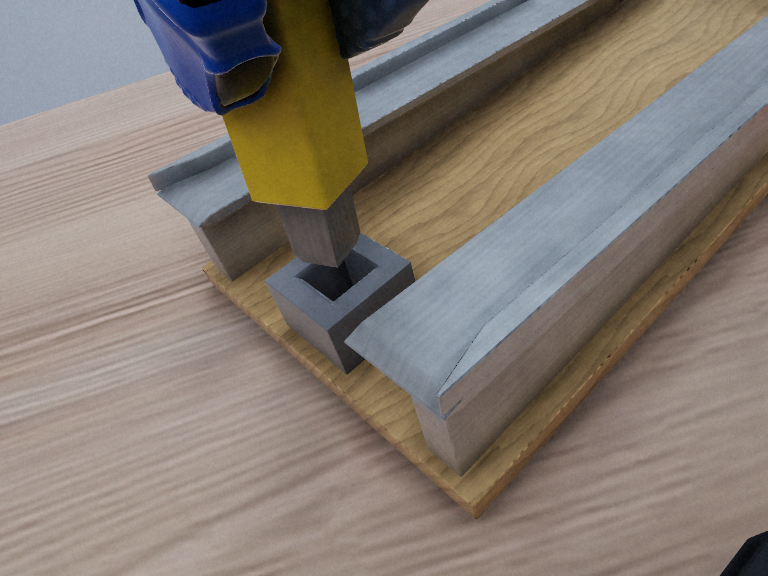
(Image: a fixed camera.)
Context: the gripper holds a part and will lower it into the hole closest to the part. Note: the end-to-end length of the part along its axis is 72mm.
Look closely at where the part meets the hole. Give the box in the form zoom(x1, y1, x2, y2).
zoom(140, 0, 530, 390)
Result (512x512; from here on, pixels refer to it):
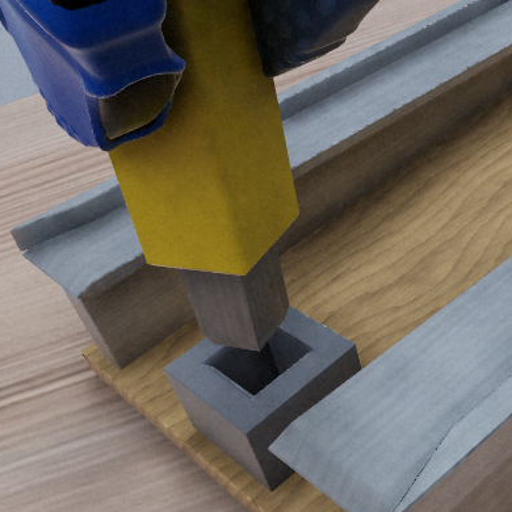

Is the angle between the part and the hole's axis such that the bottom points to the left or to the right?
Left

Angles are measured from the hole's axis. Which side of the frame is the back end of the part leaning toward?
Right

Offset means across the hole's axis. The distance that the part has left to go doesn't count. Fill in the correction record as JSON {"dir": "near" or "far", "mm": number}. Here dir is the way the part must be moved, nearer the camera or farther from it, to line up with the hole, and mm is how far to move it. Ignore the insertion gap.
{"dir": "far", "mm": 5.3}

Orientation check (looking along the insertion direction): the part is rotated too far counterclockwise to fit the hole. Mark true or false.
True

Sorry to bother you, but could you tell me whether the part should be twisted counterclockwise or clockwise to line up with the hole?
Clockwise

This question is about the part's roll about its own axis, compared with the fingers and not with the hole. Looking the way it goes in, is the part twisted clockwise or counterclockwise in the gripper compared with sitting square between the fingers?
It's twisted counterclockwise in the gripper.

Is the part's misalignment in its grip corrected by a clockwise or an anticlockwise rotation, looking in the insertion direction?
Clockwise

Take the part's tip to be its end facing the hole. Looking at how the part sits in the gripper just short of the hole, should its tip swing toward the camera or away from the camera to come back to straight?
Its tip should swing 5° away from the camera.

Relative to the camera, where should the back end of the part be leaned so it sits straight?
Toward the camera

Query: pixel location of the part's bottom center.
(249, 332)

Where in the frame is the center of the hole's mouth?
(256, 356)

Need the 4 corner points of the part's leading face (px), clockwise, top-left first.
(238, 311), (288, 318), (261, 354), (209, 346)

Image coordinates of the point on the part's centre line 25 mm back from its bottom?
(215, 206)

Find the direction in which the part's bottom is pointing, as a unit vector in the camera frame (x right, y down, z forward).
[0.16, 0.76, 0.63]

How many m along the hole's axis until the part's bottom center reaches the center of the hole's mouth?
0.0105 m

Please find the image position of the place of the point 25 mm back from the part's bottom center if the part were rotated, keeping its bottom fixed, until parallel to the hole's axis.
(204, 216)

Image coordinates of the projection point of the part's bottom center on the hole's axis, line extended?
(241, 316)

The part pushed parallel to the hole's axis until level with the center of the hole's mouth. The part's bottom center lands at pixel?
(265, 372)
